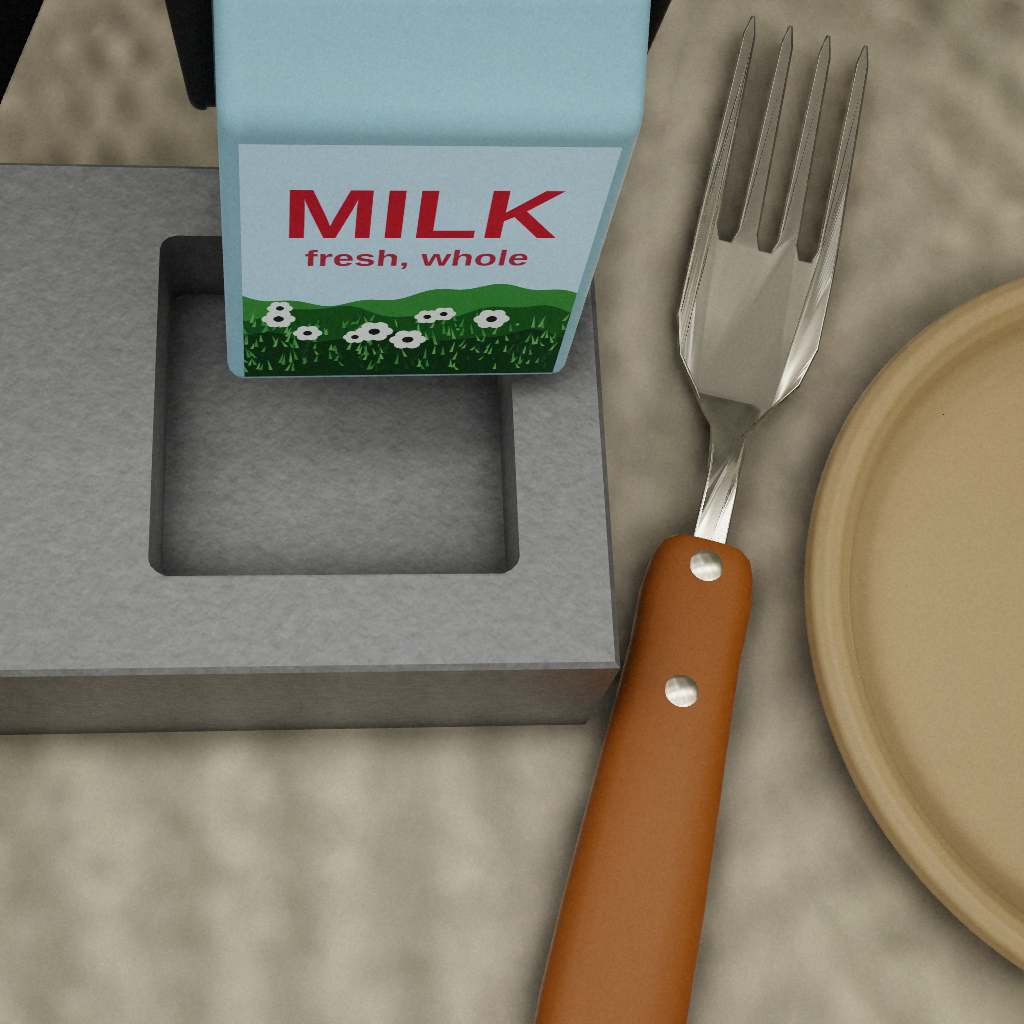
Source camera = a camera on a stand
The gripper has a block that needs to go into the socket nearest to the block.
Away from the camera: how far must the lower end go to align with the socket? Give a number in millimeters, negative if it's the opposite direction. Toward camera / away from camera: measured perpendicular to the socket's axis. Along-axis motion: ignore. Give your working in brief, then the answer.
Lower end at (388, 234), socket at (335, 399)
Gap along the axis ≈ 3.0 mm
Pushed straight in, it lands at (388, 245)
Its miss has a component of 156.8 px away from the camera
Scale that way ≈ 6.28 px/mm
Offset = 156.8 / 6.28 = 25.0 mm
So: -25.0
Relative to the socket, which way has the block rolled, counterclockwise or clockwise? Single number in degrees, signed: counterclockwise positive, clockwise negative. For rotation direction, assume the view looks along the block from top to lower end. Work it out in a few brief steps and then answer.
Across its lower end, its midline runs from (225, 234) to (547, 234)
Matched to the socket, that would run from (225, 229) to (547, 240)
So it's rolled about 2° counterclockwise
So: 2
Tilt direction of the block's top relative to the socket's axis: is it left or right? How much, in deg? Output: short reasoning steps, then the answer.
Lower end at (388, 234)
30 mm back along its center line: (404, 98)
If it were straight, that would be at (396, 114)
The difference has a component of 7.5 px right
At about 7.9 px/mm, that's 7.5 / 7.9 = 0.9 mm
Its top leans asin(0.9 / 30) = 2° that way, so its lower end points left
So: Right, 2 deg
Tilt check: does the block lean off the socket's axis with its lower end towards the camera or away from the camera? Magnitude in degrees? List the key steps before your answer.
If it were straight, the block would be seen about 30° from end-on
It's seen about 35° from end-on
Its top leans 35 - 30 = 5° away from the camera, so its lower end points towards the camera
So: Towards, 5 deg
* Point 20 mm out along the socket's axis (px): (335, 334)
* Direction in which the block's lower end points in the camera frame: [-0.13, 0.42, 0.90]
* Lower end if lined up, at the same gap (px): (335, 390)
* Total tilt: 5 deg
